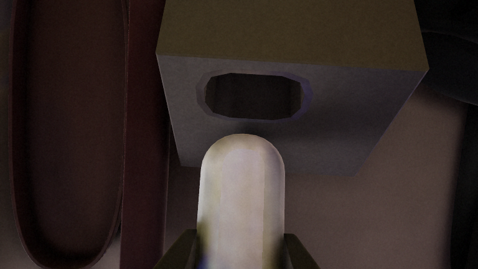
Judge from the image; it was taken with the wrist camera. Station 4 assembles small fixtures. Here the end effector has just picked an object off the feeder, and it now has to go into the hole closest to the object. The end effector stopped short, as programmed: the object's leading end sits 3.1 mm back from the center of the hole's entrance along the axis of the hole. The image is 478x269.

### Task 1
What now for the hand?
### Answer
Tilt the object's rear end 13 degrees nearer to the camera, pivoting on its leading end. Move the object 2.0 mm to the right and 14.7 mm nearer to the camera. Then slide it straight in.
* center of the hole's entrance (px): [253, 98]
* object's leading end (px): [244, 136]
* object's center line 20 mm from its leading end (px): [241, 206]
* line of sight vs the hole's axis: 55 degrees
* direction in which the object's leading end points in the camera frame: [0.05, -0.96, 0.29]
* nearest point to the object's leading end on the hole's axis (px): [253, 108]
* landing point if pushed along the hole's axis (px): [244, 127]
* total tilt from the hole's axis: 13 degrees
